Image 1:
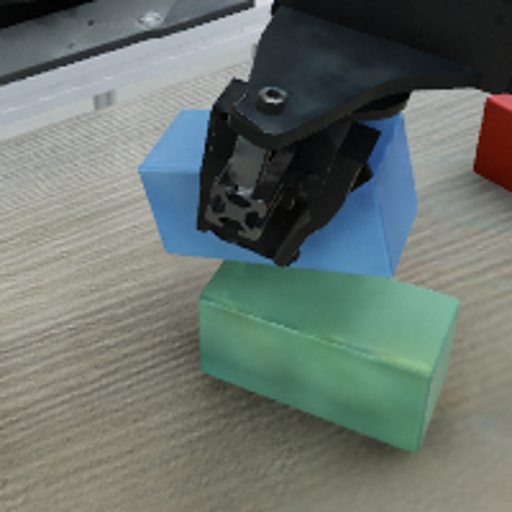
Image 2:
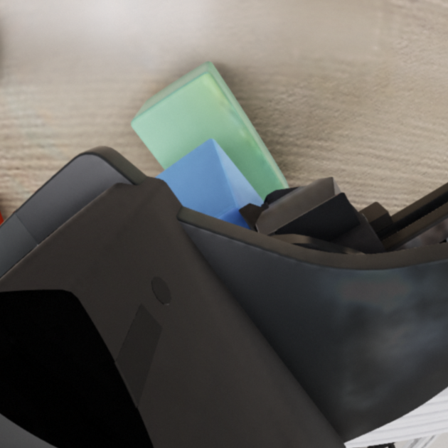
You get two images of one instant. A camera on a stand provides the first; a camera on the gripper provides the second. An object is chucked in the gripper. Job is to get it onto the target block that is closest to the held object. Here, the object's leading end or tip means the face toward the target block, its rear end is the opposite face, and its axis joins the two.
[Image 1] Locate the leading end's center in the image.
(287, 232)
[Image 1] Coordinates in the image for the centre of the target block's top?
(325, 296)
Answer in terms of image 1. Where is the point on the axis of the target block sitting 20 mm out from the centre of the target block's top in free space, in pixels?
(330, 237)
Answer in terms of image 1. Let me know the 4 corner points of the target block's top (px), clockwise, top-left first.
(240, 231), (463, 296), (431, 377), (195, 296)
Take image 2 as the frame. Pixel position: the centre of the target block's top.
(220, 172)
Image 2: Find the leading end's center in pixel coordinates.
(229, 229)
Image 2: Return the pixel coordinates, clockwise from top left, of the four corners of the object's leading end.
(128, 193), (217, 132), (307, 257), (238, 296)
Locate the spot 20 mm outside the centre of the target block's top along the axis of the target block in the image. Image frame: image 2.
(221, 202)
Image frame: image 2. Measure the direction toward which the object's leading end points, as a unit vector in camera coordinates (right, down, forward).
[-0.20, -0.70, 0.69]
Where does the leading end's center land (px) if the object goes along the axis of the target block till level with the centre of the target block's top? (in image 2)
(228, 206)
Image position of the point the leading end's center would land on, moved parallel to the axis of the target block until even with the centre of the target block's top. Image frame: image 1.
(286, 272)
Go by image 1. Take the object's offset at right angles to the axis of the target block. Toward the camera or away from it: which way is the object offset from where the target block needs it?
Away
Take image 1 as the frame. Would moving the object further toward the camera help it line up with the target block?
Yes
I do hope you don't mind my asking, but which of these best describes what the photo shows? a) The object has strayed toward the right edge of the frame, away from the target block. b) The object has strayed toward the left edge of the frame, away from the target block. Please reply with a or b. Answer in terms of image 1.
b
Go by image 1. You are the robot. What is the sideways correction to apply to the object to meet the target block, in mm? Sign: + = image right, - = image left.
+10 mm
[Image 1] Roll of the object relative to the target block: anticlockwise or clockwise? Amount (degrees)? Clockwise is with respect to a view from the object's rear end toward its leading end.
Anticlockwise, 1°
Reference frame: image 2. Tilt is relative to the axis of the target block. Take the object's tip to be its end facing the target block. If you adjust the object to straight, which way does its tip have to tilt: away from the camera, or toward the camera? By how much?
Away from the camera, 9 degrees
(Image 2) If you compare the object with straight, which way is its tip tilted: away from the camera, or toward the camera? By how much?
Toward the camera, 9 degrees
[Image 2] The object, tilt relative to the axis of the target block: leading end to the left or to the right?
Left
